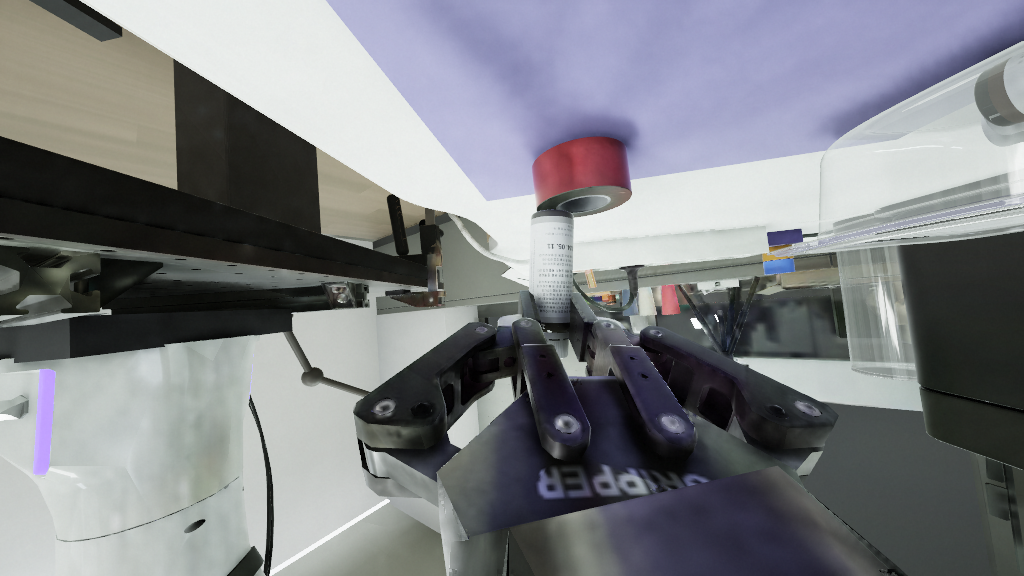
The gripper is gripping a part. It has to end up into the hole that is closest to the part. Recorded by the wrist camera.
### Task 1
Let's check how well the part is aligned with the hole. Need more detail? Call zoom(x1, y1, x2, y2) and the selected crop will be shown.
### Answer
zoom(440, 140, 670, 370)
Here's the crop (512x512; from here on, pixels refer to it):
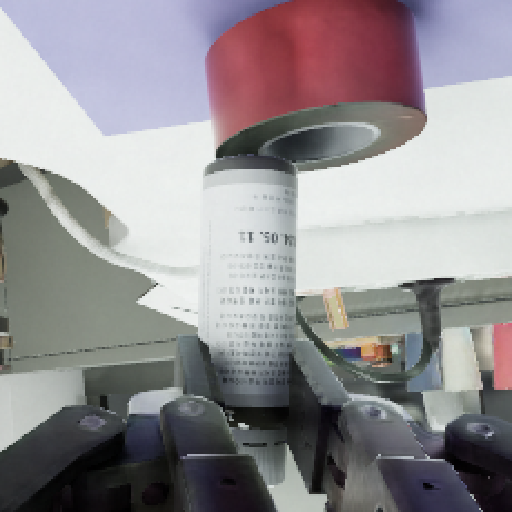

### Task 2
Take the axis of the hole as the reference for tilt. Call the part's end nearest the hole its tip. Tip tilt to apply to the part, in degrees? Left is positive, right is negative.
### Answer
+7°

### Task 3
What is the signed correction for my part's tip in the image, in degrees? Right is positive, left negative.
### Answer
-7°

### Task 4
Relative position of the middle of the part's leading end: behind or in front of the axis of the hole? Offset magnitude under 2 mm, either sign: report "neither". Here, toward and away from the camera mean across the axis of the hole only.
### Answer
In front

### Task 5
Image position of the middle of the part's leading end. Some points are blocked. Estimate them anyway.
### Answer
(250, 166)

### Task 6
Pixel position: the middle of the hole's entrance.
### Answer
(318, 144)

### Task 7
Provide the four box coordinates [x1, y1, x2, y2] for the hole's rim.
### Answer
[264, 125, 374, 161]

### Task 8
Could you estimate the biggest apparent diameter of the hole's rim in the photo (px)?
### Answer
111

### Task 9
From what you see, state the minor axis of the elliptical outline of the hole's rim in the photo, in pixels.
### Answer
31

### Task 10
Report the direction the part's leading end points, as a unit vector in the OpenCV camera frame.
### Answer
[0.03, -1.00, 0.02]

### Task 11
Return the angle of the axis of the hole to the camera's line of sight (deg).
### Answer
73

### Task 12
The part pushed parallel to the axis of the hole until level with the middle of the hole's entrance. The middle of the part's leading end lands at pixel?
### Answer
(248, 150)

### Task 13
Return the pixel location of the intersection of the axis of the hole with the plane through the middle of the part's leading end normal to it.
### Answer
(319, 160)
